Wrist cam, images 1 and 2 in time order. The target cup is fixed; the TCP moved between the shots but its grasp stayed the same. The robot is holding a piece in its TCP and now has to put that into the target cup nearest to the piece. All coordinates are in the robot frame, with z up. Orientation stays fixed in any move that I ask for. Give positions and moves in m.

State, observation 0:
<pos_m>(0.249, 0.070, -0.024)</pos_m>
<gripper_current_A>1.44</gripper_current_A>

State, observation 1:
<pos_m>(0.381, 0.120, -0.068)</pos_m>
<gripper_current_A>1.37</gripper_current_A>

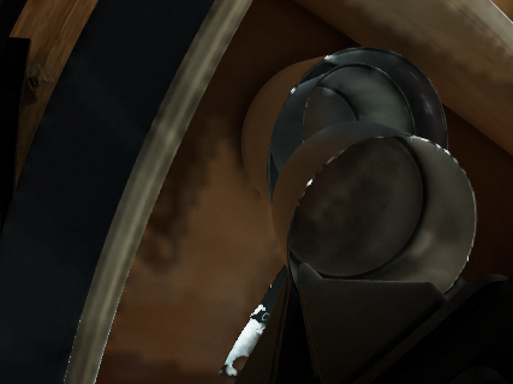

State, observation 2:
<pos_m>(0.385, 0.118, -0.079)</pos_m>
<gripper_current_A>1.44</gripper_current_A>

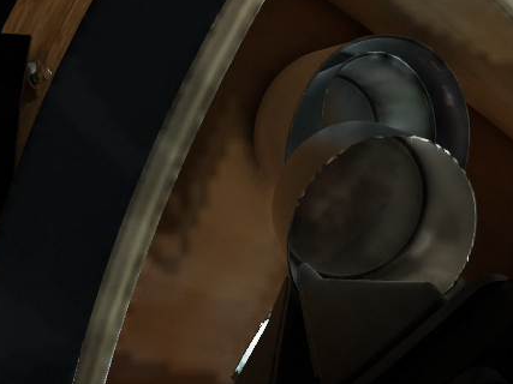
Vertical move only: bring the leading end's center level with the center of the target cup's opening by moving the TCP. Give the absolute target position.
(0.385, 0.118, -0.099)
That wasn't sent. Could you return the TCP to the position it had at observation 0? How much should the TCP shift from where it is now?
(-0.136, -0.048, 0.055)
